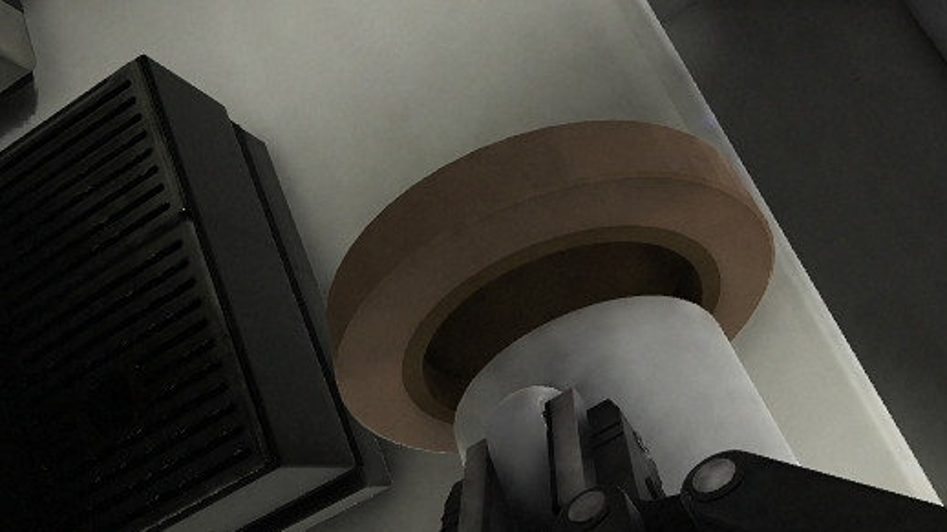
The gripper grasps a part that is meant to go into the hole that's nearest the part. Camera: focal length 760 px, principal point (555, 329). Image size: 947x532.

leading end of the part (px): (585, 378)
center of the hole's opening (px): (566, 342)
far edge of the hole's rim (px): (590, 402)
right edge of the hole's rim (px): (703, 289)
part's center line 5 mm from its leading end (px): (591, 392)
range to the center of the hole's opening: 21.6 cm
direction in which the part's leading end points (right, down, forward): [-0.34, -0.78, 0.52]
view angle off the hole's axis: 59°
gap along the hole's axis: 0.87 cm
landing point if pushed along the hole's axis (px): (575, 353)
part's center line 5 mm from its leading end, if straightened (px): (590, 392)

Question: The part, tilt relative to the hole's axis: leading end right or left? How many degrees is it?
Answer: left, 2°

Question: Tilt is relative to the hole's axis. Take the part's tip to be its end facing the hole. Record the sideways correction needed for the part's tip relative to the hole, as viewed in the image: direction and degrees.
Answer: Right, 2°

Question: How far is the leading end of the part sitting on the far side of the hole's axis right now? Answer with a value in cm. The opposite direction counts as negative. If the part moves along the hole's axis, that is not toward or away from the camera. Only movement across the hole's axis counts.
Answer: 0.79
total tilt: 2°
